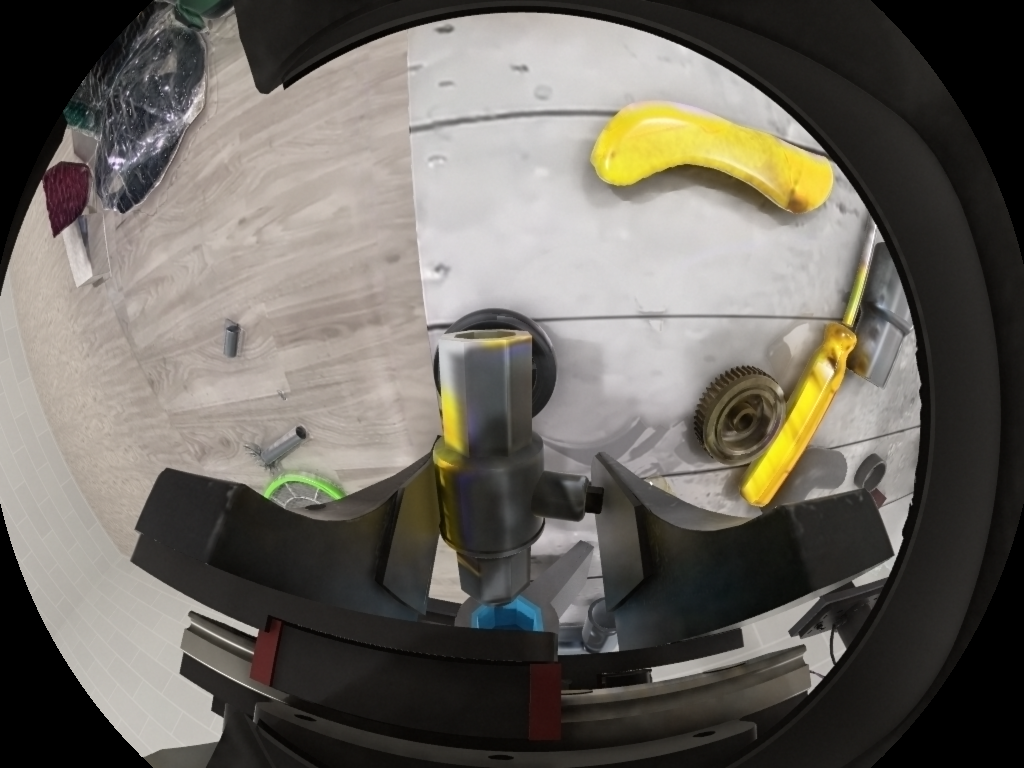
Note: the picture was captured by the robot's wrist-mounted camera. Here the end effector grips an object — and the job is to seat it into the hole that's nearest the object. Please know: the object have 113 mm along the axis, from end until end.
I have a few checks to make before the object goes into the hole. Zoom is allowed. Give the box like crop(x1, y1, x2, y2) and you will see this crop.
crop(270, 330, 670, 730)
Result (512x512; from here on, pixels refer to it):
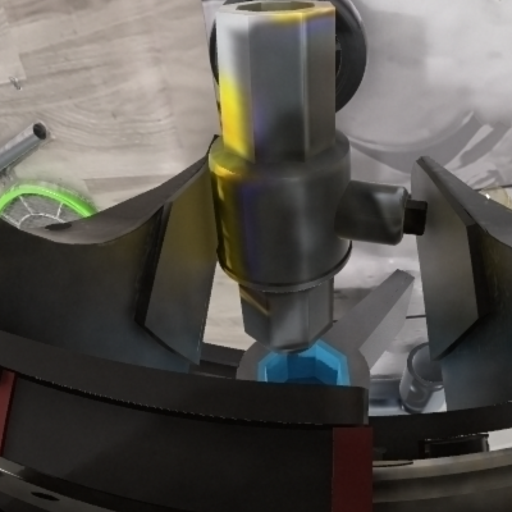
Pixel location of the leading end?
[289, 332]
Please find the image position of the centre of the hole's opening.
[303, 375]
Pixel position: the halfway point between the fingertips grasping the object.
[318, 152]
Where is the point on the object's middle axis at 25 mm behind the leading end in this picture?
[286, 281]
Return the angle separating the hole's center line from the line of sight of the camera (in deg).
30°
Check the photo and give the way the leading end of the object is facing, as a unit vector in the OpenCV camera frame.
[0.01, 0.97, 0.23]
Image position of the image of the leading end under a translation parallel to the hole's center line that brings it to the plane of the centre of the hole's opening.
[291, 380]
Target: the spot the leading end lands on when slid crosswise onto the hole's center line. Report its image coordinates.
[303, 327]
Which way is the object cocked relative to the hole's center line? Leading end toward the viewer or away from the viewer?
Toward
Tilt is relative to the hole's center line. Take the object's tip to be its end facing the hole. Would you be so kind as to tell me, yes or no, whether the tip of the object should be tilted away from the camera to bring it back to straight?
Yes
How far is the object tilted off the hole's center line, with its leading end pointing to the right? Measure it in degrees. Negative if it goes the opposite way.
1
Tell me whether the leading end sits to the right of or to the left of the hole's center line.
Left
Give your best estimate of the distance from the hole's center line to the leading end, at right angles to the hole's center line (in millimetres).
5 mm
